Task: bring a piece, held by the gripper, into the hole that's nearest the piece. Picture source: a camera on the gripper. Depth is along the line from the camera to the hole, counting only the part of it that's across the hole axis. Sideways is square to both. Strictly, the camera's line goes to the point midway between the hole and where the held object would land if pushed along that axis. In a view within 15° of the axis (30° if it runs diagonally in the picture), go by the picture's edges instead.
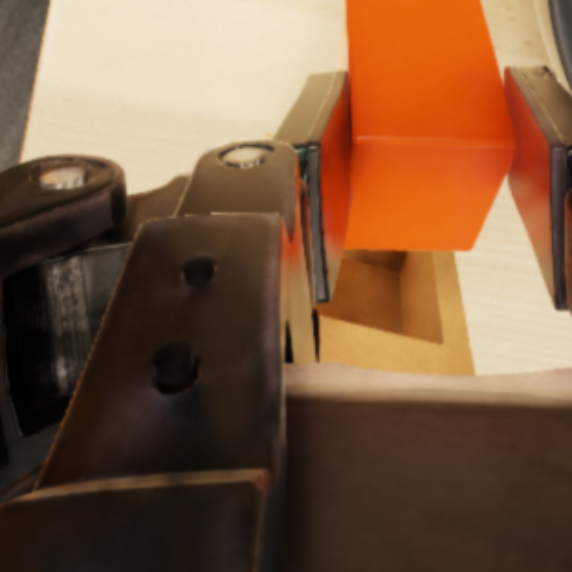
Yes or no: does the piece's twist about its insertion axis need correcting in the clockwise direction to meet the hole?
Yes
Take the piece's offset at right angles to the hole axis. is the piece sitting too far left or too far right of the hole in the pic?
too far left
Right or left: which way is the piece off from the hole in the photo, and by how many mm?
Left, 4 mm
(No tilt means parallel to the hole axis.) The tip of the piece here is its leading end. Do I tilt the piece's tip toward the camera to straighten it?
Yes.
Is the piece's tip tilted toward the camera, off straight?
No.
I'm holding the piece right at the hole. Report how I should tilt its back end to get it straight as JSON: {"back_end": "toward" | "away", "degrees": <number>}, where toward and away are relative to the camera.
{"back_end": "away", "degrees": 20.5}
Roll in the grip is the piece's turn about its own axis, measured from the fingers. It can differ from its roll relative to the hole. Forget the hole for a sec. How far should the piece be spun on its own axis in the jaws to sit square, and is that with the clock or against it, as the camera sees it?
4.9 degrees with the clock
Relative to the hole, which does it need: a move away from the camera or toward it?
away
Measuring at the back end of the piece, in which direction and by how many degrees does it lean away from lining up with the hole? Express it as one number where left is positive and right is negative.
+5.1°
